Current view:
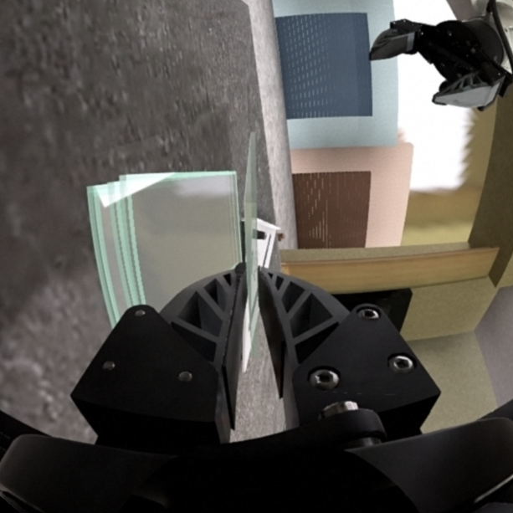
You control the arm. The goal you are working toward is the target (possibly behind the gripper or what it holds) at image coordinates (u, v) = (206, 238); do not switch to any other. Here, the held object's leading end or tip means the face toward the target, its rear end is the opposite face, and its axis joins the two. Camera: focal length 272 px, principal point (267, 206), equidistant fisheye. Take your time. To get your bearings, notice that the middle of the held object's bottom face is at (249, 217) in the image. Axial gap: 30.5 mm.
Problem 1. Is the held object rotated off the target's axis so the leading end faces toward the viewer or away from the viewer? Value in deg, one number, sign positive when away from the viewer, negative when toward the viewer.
-13

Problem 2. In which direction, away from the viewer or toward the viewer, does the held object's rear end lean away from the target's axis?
Away

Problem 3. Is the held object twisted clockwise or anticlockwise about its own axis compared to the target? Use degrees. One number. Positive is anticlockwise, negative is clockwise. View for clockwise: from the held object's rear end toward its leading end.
17

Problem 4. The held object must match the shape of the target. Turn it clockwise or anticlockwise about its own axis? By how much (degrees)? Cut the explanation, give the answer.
Clockwise, 17 degrees

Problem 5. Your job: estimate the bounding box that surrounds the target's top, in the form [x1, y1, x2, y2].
[122, 170, 242, 364]

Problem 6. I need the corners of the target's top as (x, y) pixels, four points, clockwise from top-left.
(122, 172), (236, 170), (242, 263), (156, 364)

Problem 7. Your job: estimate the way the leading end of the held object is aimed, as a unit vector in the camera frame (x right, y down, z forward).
[-1.00, 0.01, -0.05]

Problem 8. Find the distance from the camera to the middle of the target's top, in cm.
18.4 cm

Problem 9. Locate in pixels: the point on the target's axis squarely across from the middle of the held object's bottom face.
(250, 238)

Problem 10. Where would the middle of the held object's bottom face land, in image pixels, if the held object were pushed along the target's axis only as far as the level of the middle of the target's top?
(206, 218)

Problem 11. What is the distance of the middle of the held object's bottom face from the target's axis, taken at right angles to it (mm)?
13 mm

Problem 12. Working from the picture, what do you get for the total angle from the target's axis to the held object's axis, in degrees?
13 degrees
